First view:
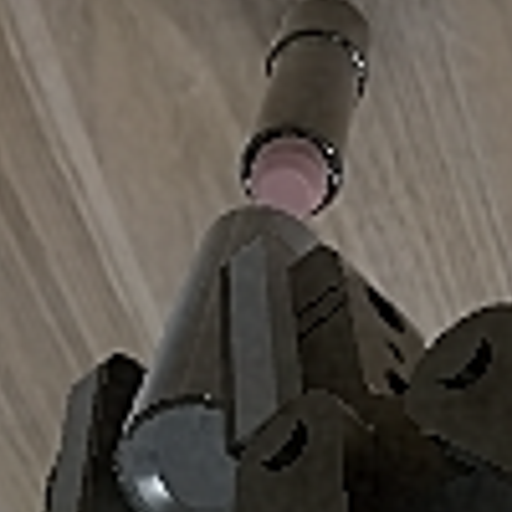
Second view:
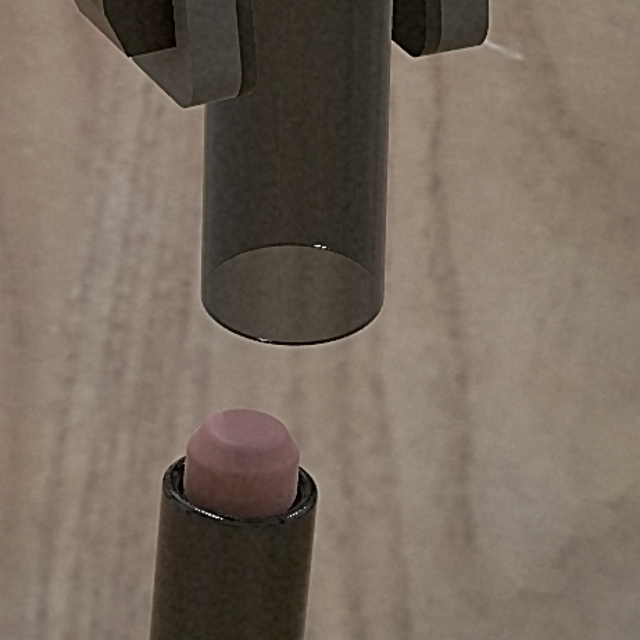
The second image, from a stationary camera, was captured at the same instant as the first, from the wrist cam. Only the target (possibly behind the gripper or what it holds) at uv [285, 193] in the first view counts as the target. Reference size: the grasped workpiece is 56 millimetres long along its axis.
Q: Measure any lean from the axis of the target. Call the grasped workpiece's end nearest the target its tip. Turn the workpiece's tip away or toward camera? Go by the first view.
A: toward

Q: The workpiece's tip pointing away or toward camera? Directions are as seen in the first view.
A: away

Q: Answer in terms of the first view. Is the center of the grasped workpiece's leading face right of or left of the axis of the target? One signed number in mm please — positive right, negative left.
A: -0.7

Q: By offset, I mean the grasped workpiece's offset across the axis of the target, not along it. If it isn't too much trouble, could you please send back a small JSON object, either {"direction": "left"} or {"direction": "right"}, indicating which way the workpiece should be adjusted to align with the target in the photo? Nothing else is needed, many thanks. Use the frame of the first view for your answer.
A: {"direction": "right"}

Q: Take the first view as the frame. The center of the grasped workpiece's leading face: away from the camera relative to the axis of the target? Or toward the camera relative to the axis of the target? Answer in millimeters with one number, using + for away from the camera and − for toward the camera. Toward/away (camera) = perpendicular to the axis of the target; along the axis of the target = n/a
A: 5.7

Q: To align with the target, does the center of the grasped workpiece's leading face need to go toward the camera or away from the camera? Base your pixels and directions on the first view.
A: toward
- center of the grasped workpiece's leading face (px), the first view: [261, 266]
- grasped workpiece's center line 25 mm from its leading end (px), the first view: [239, 343]
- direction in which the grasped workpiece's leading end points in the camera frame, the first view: [-0.04, -0.19, 0.98]
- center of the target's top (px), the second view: [245, 425]
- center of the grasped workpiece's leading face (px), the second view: [292, 294]
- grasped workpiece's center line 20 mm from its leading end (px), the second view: [296, 128]
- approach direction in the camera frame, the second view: [-0.07, 0.89, 0.45]
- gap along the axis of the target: 13.1 mm
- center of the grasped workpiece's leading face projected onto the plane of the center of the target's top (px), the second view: [282, 407]
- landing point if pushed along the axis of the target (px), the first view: [272, 224]

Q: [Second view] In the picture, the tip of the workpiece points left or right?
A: right

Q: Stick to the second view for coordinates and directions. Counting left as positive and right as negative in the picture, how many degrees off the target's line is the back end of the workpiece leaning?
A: 3°
